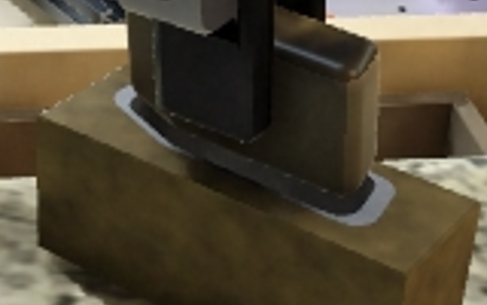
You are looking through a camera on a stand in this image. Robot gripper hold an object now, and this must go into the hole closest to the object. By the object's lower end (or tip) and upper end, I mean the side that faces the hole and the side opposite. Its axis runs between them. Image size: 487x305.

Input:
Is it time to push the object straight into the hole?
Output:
No. Tilt the object's upper end 4 degrees to the right and 6 degrees away from the viewer, pivoting on its lower end. Then slide it straight in.

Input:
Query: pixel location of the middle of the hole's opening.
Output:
[241, 149]

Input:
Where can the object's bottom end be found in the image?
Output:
[242, 137]

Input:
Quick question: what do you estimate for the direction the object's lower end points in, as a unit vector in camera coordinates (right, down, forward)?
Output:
[0.04, 0.79, 0.61]

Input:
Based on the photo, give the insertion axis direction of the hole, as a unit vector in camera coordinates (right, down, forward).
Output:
[-0.05, 0.84, 0.53]

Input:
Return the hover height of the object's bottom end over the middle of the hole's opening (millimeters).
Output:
3.0 mm

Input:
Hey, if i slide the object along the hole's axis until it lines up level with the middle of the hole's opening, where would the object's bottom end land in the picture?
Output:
[241, 150]
